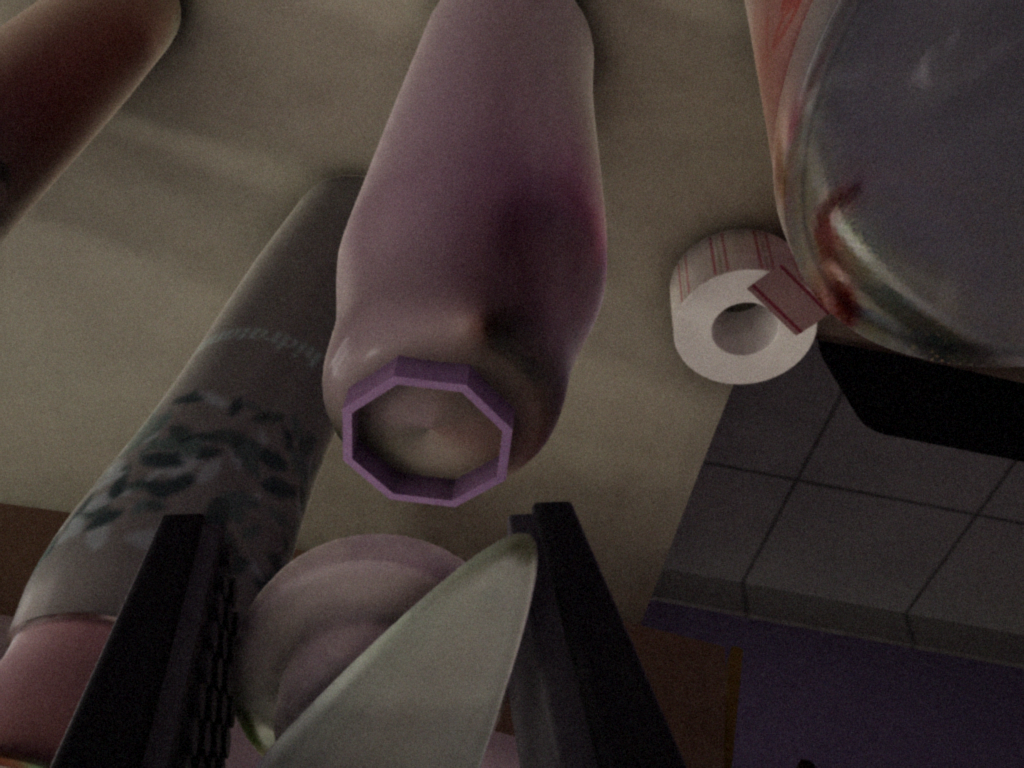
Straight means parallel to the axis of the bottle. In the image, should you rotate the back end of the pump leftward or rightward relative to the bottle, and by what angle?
Leftward, 4°
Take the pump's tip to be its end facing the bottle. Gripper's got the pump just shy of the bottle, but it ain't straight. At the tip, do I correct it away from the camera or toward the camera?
Toward
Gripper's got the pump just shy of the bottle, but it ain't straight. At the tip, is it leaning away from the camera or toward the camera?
Away
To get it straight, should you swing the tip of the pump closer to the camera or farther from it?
closer
